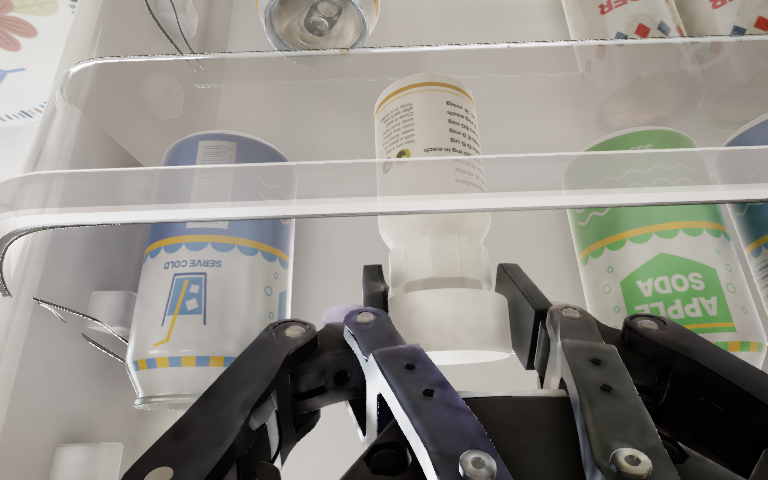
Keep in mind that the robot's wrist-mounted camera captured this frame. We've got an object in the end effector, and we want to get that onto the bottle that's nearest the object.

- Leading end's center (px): (442, 304)
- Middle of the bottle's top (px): (440, 292)
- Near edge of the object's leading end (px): (441, 288)
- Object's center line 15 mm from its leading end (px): (445, 347)
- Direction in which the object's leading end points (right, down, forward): [-0.02, -0.93, 0.36]
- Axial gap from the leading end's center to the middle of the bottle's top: 7.0 mm
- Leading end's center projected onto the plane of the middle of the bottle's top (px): (440, 285)
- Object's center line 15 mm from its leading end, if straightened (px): (445, 347)
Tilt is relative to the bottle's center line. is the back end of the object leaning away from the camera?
yes
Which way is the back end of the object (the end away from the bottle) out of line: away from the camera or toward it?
Away from the camera
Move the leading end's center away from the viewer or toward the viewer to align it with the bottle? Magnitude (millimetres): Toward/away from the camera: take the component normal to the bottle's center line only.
Away, 9.3 mm
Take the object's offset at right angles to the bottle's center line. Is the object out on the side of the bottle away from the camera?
No
